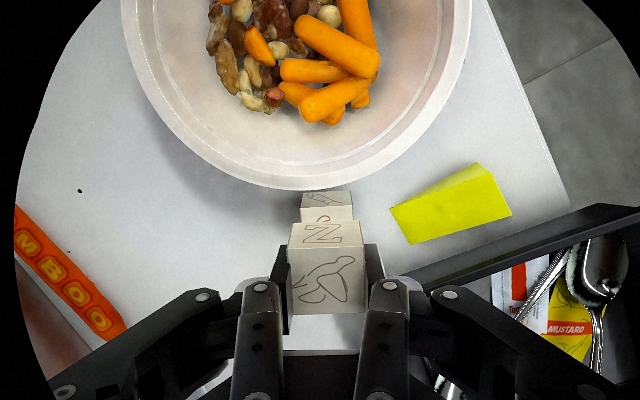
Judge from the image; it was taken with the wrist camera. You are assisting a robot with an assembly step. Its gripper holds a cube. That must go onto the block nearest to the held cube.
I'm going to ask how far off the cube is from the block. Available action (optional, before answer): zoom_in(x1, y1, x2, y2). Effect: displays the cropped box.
zoom_in(220, 120, 410, 310)
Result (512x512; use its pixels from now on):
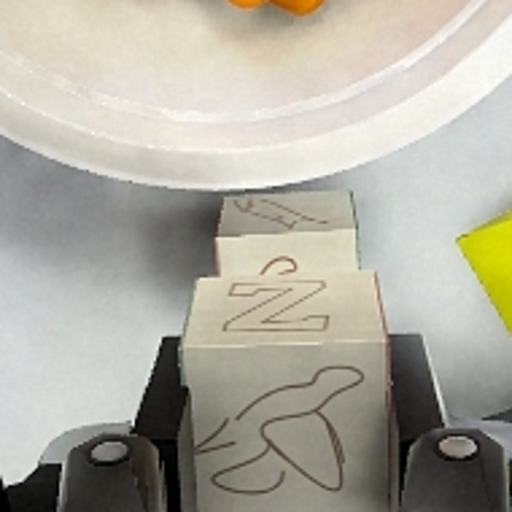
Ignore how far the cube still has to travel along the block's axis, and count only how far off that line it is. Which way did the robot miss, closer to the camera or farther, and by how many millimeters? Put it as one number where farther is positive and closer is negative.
-9.2 mm
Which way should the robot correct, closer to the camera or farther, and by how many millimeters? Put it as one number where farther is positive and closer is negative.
+9.2 mm
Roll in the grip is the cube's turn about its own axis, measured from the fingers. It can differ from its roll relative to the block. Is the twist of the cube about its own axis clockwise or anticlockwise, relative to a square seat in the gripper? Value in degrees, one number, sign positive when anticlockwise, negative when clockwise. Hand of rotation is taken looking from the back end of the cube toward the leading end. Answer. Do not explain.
1
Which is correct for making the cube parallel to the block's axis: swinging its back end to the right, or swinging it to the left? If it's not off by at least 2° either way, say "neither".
neither
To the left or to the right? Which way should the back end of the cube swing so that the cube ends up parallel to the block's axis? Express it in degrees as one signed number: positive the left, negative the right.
0
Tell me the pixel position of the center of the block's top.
[290, 297]
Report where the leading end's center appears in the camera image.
[289, 353]
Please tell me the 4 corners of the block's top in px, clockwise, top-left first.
[213, 236], [359, 227], [365, 357], [224, 365]
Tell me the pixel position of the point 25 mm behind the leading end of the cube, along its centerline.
[288, 422]
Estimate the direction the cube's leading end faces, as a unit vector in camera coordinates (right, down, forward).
[0.02, -0.30, 0.95]
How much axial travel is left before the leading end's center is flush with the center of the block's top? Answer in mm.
48.5 mm
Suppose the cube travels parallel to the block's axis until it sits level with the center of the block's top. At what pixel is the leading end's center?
[290, 257]
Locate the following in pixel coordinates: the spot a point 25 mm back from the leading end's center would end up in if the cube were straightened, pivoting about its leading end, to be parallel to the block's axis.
[288, 423]
